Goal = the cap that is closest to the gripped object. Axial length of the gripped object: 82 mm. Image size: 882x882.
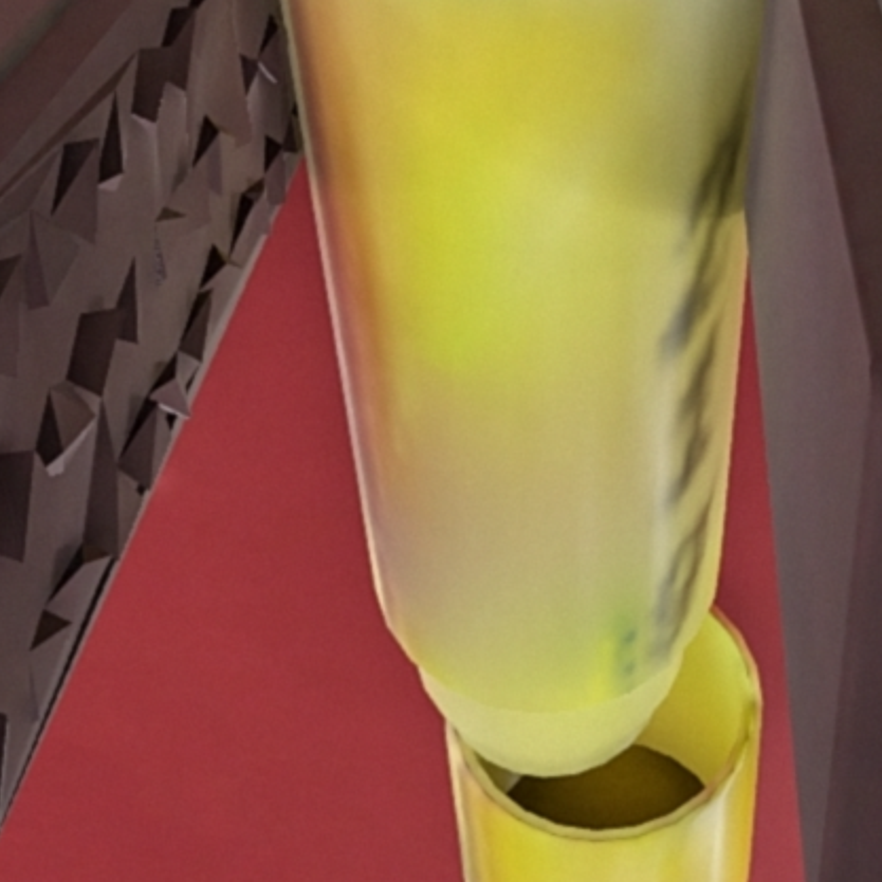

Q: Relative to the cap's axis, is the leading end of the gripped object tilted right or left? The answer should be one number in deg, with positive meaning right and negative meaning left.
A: -1
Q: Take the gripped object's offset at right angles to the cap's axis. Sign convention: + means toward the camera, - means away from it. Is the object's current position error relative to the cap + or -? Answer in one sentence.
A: The error is -.
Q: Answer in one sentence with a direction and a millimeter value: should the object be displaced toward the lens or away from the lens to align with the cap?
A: It should be displaced 2.2 mm toward the lens.
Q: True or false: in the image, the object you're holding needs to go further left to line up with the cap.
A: False
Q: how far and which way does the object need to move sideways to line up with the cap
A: 3.9 mm right
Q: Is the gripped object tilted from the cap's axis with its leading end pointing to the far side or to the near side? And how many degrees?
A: Far side, 5°
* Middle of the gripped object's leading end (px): (552, 668)
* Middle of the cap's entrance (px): (603, 699)
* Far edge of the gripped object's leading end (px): (549, 569)
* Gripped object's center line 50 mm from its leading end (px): (537, 233)
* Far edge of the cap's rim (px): (597, 581)
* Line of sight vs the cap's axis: 32°
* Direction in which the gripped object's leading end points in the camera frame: [-0.03, 0.72, 0.70]
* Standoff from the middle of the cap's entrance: 1.2 mm
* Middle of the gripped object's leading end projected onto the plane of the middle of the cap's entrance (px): (552, 677)
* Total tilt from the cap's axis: 5°
